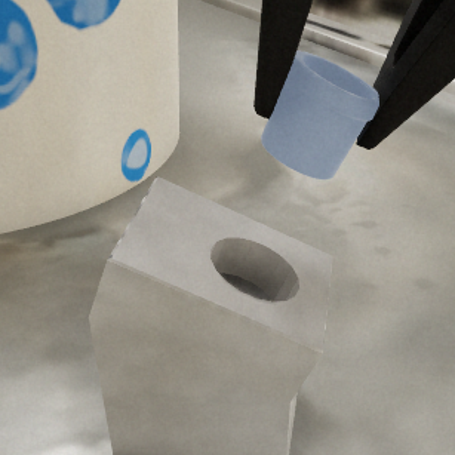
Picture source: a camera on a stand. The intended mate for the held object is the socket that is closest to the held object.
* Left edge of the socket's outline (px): [212, 246]
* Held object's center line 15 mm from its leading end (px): [334, 86]
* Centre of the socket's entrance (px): [255, 268]
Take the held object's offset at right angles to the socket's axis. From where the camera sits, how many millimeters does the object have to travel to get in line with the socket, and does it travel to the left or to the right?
2.7 mm, to the right
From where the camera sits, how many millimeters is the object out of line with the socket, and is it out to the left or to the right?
2.7 mm, to the left
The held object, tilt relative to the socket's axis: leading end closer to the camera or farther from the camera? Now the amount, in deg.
Closer, 5 degrees
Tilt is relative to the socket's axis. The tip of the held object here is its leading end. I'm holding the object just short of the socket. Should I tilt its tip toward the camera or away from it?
Away from the camera.
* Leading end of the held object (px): [297, 157]
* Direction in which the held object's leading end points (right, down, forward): [-0.41, 0.71, 0.58]
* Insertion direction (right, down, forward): [-0.37, 0.66, 0.65]
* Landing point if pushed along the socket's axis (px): [254, 243]
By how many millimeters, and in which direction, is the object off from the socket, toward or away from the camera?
9.0 mm away from the camera
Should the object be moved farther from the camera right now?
No
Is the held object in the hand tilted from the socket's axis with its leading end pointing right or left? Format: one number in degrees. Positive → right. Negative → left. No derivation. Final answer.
-1
